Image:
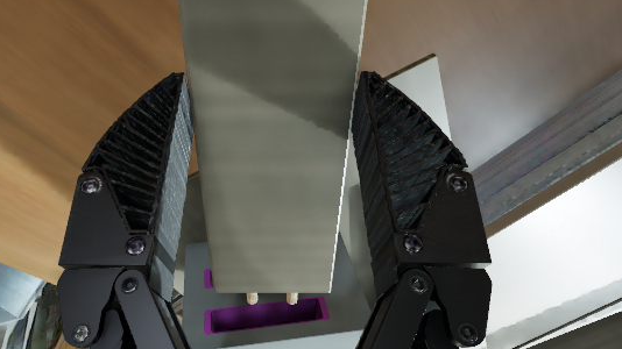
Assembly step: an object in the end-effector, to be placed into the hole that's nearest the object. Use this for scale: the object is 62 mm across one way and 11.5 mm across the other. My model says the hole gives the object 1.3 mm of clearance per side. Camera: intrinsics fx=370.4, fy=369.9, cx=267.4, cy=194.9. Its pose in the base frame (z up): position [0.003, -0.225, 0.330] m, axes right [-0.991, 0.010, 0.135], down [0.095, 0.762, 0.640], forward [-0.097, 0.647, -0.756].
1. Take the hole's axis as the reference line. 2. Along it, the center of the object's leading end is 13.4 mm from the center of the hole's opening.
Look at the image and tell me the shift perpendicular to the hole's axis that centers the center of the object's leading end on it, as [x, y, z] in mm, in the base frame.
[3.3, 0.0, -0.2]
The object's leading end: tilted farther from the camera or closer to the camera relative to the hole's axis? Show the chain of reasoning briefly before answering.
Leading end at (272, 300)
50 mm back along its center line: (272, 231)
If it were straight, that would be at (271, 239)
The difference has a component of 9.2 px farther from the camera
At about 1.53 px/mm, that's 9.2 / 1.53 = 6.0 mm
Its rear end leans asin(6.0 / 50) = 7° that way, so its leading end points closer to the camera
Final answer: closer
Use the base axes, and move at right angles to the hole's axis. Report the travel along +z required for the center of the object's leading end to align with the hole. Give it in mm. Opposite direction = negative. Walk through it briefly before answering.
Move right ≈ -3.3 mm, along [-0.99, 0.00, 0.13]
Move farther from the camera ≈ -0.3 mm, along [-0.13, 0.00, -0.99]
z: -3.3 × 0.13 + -0.3 × -0.99 = -0.1 mm
Final answer: -0.1
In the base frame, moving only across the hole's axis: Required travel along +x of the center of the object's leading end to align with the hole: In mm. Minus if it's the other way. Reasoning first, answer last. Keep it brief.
Move right ≈ -3.3 mm, along [-0.99, 0.00, 0.13]
Move farther from the camera ≈ -0.3 mm, along [-0.13, 0.00, -0.99]
x: -3.3 × -0.99 + -0.3 × -0.13 = 3.3 mm
Final answer: 3.3
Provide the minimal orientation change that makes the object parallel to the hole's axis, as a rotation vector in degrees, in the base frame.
[-7, 0, 1]
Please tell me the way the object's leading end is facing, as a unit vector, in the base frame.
[0.02, 0.99, 0.12]
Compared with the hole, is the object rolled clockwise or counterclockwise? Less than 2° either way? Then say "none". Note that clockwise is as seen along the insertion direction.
clockwise
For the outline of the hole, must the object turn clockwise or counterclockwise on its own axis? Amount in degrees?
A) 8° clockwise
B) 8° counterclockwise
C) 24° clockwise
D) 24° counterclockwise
B
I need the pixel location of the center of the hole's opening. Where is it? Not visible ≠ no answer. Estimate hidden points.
(266, 314)
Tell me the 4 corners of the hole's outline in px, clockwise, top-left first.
(210, 310), (318, 297), (323, 318), (210, 333)
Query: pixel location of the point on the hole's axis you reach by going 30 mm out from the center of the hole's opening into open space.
(265, 283)
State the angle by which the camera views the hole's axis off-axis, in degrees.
32
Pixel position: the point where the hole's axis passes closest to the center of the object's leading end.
(266, 301)
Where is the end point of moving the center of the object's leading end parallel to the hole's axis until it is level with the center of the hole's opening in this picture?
(272, 314)
